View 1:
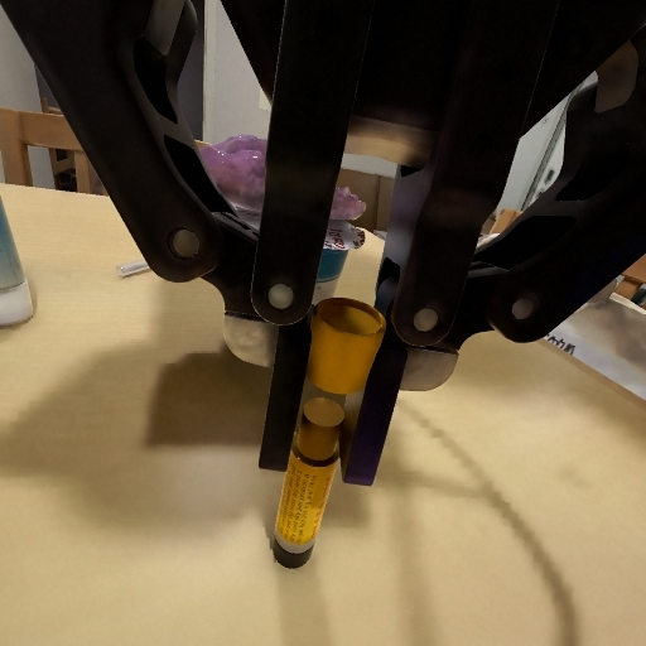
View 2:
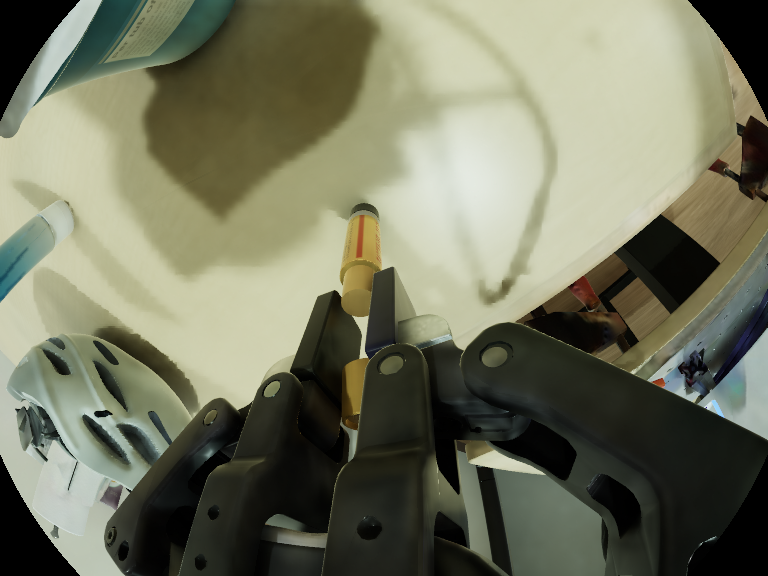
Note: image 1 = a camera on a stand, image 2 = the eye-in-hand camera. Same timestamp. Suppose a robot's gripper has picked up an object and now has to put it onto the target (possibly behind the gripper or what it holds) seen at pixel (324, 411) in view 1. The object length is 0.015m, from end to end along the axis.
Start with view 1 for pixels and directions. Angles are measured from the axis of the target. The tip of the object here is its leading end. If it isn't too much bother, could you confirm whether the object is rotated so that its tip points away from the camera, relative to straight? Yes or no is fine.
Yes
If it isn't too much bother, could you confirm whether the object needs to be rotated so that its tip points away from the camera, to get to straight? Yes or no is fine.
No
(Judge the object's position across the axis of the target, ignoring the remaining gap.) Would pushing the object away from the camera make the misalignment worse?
No
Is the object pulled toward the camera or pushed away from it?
pulled
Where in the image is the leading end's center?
[335, 371]
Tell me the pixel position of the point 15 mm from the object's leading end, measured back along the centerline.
[350, 316]
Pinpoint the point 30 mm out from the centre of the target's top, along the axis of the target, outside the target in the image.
[346, 315]
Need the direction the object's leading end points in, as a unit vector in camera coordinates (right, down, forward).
[-0.18, 0.83, 0.52]
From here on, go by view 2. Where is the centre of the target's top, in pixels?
[359, 303]
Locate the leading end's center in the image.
[369, 371]
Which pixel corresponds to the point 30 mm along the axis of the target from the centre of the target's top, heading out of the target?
[357, 387]
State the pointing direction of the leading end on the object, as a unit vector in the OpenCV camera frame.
[-0.07, -0.68, 0.73]
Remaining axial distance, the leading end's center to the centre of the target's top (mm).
19.7 mm
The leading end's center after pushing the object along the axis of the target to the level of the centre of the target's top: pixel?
[369, 321]
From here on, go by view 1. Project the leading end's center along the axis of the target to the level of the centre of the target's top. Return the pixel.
[320, 433]
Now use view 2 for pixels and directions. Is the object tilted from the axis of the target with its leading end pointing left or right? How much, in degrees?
Left, 2°
